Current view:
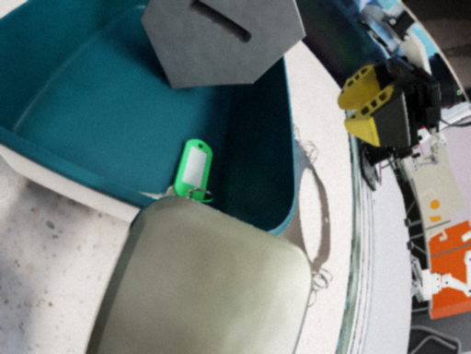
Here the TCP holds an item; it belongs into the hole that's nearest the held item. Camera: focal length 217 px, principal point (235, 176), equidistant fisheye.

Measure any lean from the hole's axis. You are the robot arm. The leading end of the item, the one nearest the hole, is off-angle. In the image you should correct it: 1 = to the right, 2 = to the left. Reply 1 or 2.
2

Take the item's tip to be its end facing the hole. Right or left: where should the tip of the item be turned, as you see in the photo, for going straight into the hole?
left

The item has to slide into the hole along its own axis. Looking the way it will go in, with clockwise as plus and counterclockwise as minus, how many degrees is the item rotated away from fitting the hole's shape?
-12°
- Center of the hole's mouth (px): (219, 20)
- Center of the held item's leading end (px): (243, 223)
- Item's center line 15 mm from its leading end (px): (223, 287)
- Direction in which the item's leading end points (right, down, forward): [0.29, -0.82, 0.49]
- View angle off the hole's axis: 21 degrees
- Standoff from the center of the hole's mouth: 121.1 mm
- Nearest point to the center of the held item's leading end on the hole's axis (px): (144, 210)
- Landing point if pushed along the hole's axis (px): (258, 23)
